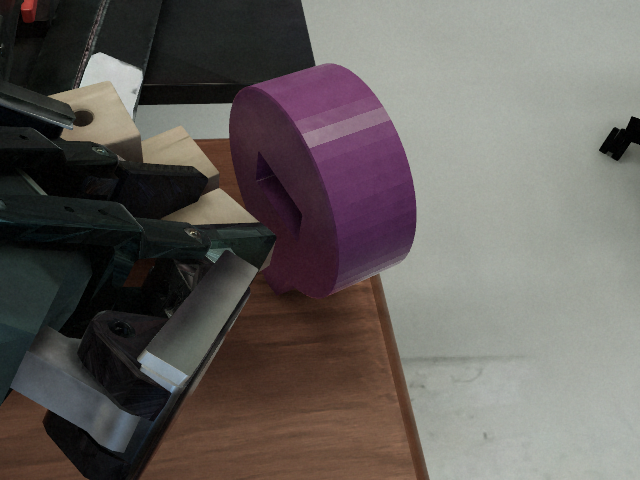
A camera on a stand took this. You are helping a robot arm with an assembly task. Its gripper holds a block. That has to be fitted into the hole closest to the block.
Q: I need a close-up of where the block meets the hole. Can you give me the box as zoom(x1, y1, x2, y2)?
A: zoom(170, 90, 380, 300)
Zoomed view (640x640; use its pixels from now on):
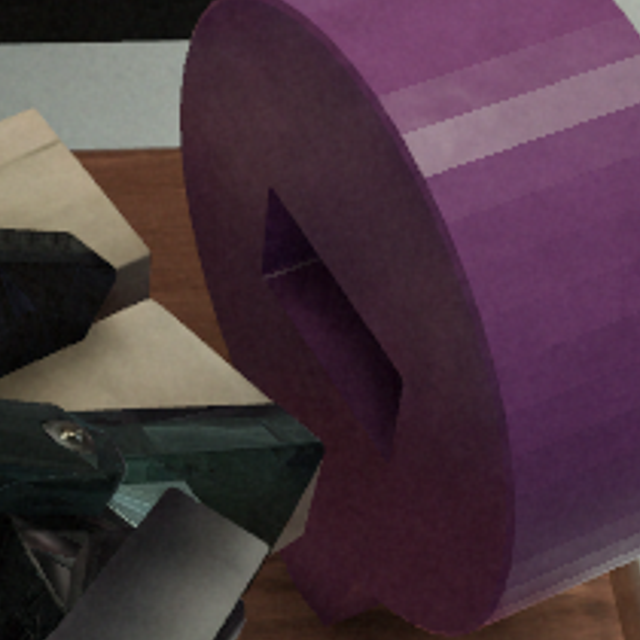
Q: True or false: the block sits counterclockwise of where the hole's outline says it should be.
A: True.
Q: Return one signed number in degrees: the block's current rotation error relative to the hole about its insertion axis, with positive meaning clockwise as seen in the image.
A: -4
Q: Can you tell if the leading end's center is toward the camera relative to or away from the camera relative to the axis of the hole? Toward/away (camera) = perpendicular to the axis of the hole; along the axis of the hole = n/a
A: away
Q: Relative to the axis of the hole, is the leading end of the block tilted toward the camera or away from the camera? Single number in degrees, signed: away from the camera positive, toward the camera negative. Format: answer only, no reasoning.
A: 17
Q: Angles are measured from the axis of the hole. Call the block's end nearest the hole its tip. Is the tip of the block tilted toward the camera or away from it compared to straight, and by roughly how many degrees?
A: Away from the camera, 17°
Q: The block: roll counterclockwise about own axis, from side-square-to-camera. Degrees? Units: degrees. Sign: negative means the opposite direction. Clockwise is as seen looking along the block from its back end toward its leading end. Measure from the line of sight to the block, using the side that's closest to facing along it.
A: 33
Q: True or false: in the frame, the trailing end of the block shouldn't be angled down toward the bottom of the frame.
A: True
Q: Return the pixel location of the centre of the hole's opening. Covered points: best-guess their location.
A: [328, 324]
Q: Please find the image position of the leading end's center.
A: [229, 414]
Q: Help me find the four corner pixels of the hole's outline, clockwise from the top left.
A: [269, 182], [404, 379], [388, 466], [261, 274]
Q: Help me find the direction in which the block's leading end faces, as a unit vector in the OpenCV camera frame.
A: [0.67, -0.41, 0.62]
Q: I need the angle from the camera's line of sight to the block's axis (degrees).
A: 56
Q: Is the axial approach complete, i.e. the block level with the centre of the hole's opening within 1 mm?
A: no
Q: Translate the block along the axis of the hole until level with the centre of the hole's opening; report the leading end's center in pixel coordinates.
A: [331, 375]
